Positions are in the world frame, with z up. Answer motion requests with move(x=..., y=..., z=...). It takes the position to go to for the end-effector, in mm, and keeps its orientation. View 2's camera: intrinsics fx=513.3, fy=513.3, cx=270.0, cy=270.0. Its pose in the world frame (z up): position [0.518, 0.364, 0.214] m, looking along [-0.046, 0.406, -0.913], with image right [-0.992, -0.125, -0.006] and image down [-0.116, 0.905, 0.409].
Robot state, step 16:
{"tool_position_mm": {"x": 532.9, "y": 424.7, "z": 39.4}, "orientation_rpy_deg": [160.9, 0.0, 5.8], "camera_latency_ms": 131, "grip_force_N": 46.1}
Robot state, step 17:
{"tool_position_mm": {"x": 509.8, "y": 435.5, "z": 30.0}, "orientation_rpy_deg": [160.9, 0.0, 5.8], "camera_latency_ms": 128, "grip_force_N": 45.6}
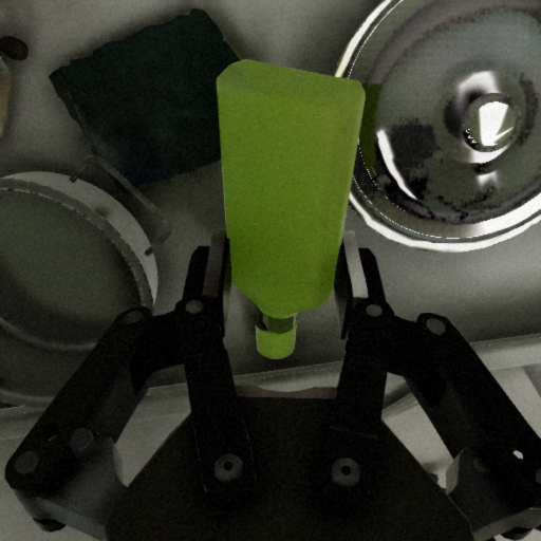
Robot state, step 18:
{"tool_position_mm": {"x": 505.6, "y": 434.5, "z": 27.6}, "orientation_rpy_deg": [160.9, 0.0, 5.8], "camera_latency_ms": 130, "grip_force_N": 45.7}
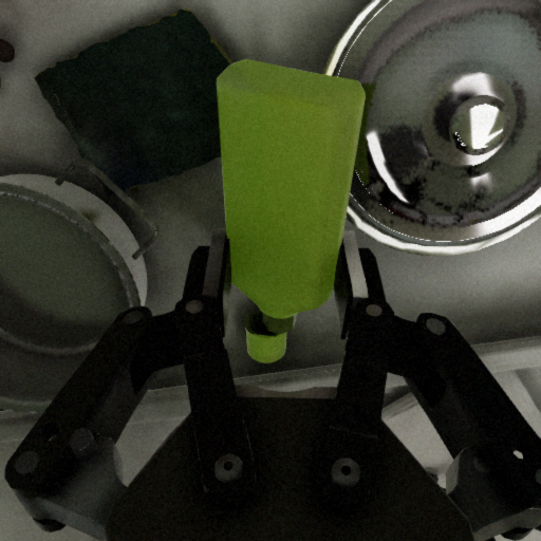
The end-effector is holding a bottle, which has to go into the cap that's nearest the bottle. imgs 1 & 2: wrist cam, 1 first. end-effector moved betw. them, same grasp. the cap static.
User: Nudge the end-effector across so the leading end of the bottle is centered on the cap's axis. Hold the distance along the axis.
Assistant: move(x=511.4, y=434.5, z=24.5)
